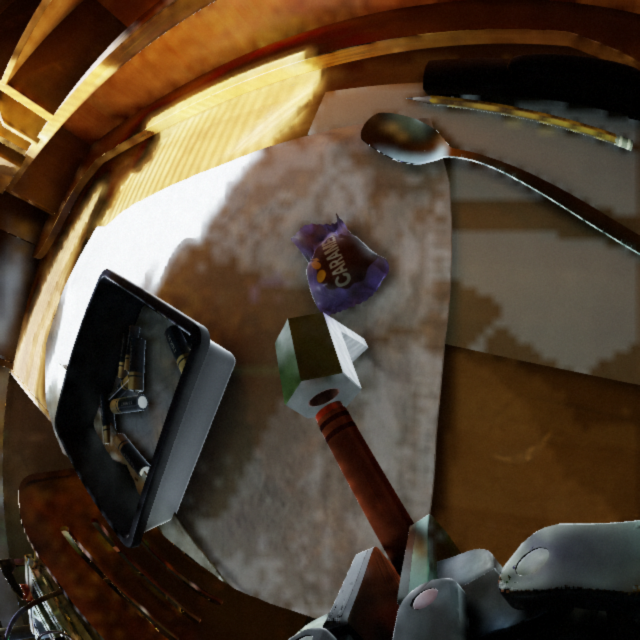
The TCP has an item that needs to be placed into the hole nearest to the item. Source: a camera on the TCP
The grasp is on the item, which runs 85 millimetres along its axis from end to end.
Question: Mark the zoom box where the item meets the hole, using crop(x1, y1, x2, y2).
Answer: crop(250, 330, 440, 520)
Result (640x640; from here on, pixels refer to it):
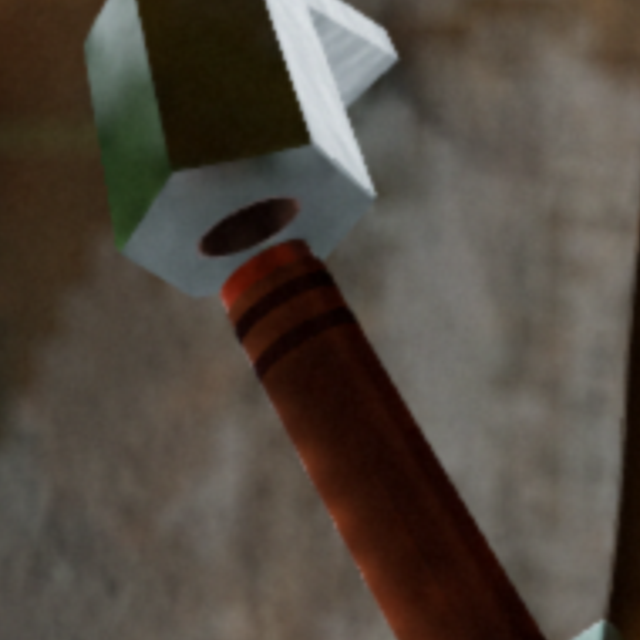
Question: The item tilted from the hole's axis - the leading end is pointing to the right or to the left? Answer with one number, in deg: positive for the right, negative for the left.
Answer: -12
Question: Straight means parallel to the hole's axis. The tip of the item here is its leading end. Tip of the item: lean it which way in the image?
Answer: Right
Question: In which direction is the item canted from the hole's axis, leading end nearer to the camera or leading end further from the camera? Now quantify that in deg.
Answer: 3° nearer
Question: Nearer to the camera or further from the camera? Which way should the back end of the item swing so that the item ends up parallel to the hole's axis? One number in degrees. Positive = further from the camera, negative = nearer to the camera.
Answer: -3
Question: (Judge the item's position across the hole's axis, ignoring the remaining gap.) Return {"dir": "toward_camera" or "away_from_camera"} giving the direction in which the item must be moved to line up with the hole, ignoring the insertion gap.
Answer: {"dir": "away_from_camera"}
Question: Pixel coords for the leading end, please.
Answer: (261, 266)
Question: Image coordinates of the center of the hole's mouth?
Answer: (248, 227)
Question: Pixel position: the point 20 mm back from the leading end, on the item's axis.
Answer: (344, 418)
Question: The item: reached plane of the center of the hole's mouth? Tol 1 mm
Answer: No
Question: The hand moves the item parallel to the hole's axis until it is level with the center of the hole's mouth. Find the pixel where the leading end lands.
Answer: (249, 219)
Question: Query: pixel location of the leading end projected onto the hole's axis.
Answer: (261, 275)
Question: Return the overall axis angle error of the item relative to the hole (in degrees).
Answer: 12
